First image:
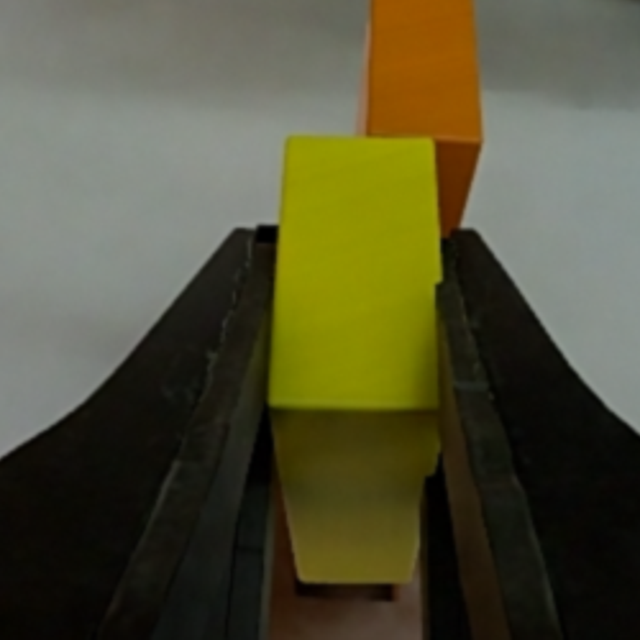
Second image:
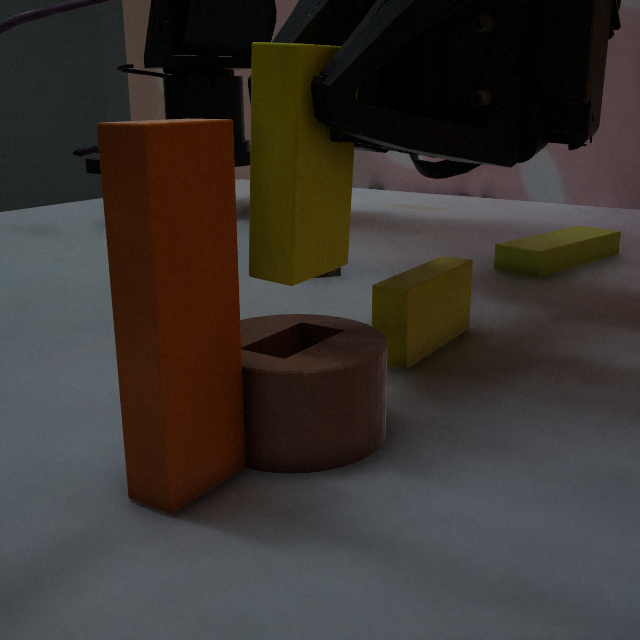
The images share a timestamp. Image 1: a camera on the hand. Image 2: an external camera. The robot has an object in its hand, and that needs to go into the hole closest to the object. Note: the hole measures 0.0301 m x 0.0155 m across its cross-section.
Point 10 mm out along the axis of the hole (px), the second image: (293, 305)
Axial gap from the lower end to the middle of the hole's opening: 19 mm
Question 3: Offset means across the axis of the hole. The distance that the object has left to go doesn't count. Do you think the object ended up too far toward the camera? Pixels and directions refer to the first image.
Yes
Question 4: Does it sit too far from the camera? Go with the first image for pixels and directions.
No.
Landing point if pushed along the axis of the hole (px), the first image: (346, 524)
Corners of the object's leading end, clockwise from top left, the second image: (247, 277), (306, 256), (348, 264), (292, 287)
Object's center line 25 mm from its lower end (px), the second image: (303, 180)
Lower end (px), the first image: (355, 485)
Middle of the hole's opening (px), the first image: (350, 509)
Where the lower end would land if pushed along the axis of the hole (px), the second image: (300, 337)
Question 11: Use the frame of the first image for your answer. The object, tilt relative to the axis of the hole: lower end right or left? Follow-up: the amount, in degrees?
4 degrees right
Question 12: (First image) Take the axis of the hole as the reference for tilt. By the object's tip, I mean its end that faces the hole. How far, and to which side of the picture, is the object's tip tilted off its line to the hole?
4° to the right
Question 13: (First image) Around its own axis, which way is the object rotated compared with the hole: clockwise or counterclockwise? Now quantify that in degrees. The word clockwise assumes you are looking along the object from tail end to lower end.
2 degrees counterclockwise
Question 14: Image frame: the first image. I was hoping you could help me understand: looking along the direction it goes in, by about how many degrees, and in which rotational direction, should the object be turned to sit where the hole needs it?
2° clockwise
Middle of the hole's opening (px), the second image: (293, 339)
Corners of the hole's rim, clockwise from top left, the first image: (306, 420), (402, 426), (400, 601), (294, 596)
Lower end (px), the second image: (300, 270)
